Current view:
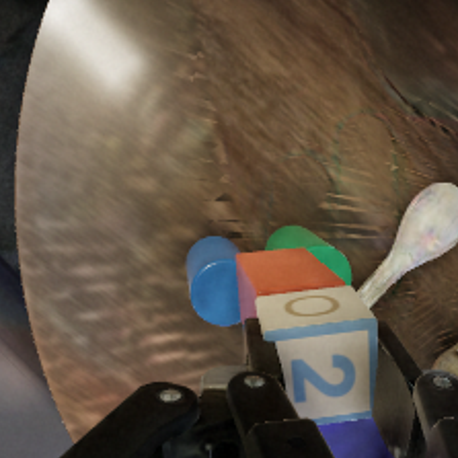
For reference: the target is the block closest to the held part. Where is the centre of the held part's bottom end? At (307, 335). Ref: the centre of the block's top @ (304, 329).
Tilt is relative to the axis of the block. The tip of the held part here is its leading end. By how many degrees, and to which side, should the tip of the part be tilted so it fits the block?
4° to the left
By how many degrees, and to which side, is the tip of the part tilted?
4° to the right
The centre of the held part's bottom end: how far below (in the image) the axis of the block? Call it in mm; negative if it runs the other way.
0
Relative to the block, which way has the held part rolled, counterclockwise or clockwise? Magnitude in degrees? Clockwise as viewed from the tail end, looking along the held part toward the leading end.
3 degrees counterclockwise
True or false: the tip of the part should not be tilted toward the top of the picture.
True
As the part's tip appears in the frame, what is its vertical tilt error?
Tip tilted up
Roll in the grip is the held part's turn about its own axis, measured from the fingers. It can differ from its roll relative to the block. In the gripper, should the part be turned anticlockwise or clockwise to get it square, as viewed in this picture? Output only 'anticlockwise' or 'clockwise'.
clockwise
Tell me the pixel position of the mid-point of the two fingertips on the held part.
(313, 349)
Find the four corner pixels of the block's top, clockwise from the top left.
(256, 289), (347, 280), (348, 366), (262, 376)
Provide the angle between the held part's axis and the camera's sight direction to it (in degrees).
23
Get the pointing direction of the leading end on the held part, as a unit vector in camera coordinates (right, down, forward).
[-0.02, -0.43, 0.90]
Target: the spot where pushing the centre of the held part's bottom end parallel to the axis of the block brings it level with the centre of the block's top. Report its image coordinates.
(304, 330)
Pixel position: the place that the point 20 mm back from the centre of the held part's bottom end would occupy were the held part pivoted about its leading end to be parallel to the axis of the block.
(323, 358)
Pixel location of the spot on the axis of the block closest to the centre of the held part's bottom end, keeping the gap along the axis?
(307, 334)
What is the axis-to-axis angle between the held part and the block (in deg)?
5
